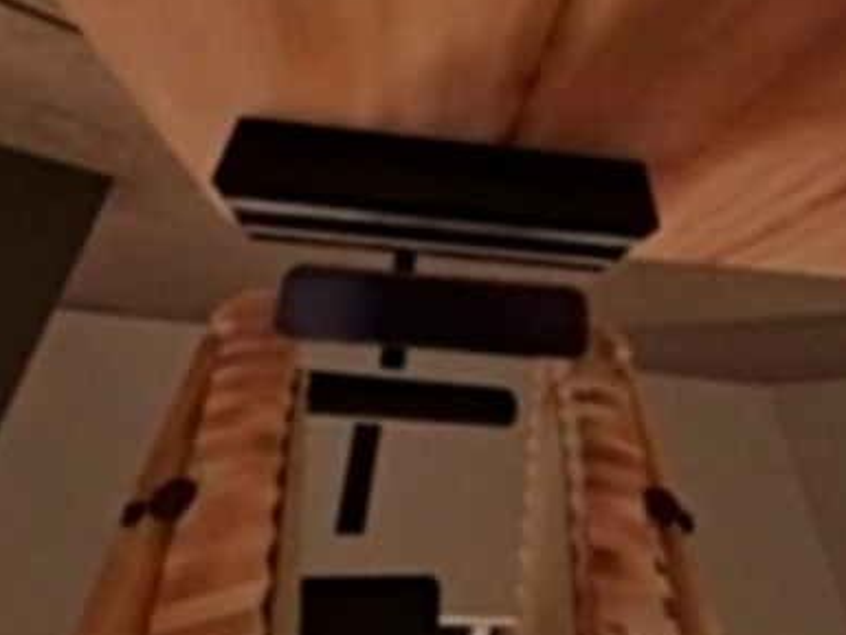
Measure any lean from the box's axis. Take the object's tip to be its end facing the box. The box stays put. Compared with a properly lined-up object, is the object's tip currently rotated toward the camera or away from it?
The tip is rotated 15.5° toward the camera.
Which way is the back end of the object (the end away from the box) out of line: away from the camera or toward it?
Away from the camera
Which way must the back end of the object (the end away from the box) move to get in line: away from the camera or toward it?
Toward it
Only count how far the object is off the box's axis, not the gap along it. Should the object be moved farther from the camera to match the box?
Yes
